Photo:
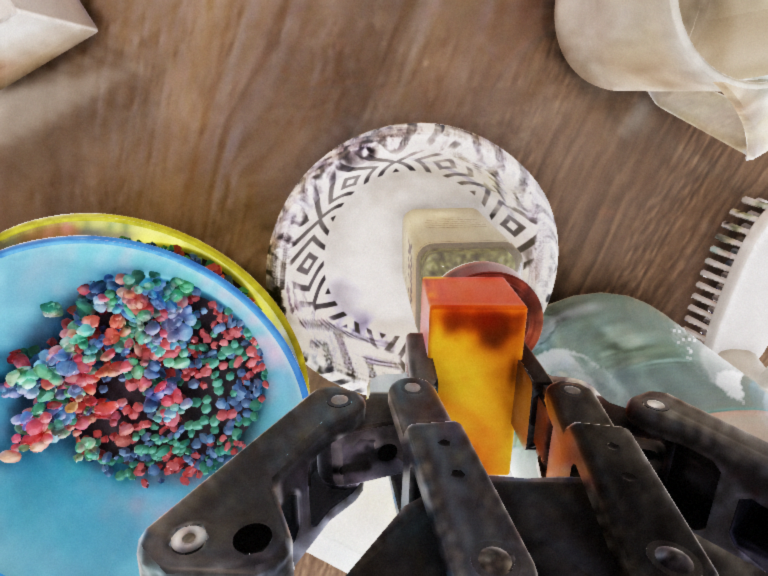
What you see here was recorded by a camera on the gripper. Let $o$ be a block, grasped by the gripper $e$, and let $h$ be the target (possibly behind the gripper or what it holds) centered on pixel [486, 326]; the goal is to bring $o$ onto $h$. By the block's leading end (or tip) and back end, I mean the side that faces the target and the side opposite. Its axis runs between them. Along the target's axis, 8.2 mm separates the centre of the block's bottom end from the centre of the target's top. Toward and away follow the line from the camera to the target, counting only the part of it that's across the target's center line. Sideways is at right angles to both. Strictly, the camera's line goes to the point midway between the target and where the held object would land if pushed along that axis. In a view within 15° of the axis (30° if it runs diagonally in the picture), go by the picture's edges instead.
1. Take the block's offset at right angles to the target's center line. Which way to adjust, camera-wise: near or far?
Near.
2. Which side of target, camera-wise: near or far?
Far.
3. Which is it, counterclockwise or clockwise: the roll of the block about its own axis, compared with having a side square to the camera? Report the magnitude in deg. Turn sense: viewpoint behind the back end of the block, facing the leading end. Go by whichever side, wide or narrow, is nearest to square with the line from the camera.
20° clockwise
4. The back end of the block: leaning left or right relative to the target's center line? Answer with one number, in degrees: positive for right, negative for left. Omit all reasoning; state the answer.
-1
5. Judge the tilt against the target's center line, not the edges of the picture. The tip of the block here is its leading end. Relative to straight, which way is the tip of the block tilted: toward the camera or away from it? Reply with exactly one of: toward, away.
away
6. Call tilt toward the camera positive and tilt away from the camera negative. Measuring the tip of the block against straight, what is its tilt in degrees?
-4°
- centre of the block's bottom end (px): (458, 354)
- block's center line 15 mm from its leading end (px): (465, 374)
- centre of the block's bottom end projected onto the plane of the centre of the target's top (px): (454, 343)
